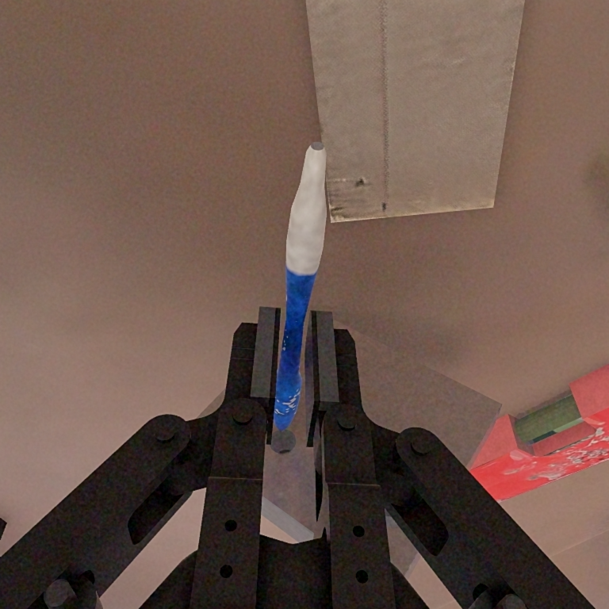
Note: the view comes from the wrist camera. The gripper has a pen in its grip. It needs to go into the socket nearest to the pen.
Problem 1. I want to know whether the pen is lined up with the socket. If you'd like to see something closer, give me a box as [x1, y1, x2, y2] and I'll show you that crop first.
[240, 370, 350, 480]
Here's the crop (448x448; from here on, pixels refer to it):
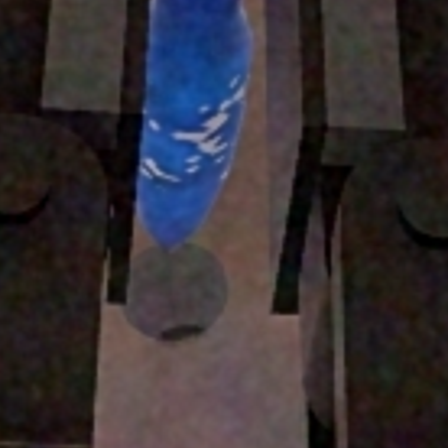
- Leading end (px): [166, 246]
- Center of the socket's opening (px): [173, 290]
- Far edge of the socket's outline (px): [165, 241]
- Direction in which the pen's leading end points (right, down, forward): [-0.09, 0.59, 0.81]
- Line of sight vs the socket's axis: 30°
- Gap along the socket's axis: 7.7 mm
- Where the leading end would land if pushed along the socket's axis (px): [172, 283]
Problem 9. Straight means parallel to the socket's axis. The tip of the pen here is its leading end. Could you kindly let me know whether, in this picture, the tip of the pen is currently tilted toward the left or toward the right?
The tip is tilted toward the left.
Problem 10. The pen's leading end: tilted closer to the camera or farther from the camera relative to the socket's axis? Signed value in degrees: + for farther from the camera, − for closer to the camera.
9
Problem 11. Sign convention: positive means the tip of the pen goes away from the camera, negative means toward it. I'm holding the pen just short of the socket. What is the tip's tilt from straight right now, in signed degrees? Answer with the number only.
9
